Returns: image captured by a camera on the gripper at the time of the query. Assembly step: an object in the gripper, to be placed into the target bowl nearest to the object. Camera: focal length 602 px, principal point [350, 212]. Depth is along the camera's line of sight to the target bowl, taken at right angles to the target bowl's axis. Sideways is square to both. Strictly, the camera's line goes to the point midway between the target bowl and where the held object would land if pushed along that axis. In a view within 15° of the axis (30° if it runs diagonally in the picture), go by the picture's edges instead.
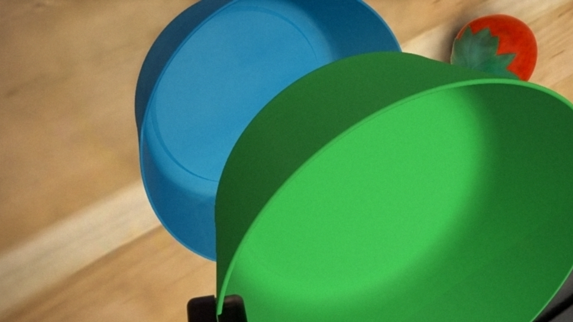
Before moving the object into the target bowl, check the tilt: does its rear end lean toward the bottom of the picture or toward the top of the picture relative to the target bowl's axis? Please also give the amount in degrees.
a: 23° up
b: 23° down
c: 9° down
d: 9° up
c

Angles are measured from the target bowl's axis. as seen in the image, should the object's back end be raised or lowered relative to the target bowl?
it should be raised.

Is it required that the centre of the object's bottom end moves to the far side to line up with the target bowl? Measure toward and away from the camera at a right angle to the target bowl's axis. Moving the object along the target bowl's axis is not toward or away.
Yes

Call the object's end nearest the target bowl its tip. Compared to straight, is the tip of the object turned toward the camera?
No

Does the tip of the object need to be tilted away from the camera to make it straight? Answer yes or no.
no

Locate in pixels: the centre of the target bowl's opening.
[290, 138]

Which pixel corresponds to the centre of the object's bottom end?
[355, 187]

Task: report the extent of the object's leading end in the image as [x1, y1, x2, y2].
[214, 50, 476, 295]

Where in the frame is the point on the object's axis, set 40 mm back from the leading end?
[414, 262]

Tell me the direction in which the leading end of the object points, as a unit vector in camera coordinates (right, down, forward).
[-0.42, -0.57, 0.71]

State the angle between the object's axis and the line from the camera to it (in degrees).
43°

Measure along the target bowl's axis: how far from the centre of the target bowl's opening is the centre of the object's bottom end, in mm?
51.3 mm

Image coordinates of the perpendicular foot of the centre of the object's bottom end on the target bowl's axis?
[362, 196]

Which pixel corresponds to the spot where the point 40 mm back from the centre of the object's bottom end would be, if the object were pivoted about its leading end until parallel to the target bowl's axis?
[431, 248]

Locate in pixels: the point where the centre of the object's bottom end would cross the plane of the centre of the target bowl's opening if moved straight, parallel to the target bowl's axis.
[284, 130]
